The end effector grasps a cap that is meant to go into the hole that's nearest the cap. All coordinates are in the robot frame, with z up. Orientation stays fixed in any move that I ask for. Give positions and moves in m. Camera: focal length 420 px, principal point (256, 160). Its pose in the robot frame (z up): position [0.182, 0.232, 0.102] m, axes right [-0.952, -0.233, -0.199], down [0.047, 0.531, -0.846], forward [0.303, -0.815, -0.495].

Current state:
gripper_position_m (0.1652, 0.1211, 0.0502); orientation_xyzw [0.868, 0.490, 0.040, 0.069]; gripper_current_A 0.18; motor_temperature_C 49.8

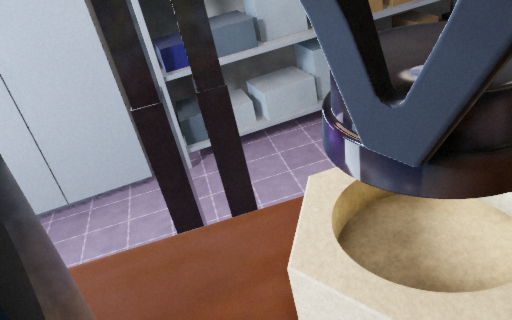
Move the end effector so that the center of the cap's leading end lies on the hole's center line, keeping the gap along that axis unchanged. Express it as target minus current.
(-0.0002, 0.0001, 0.0000)
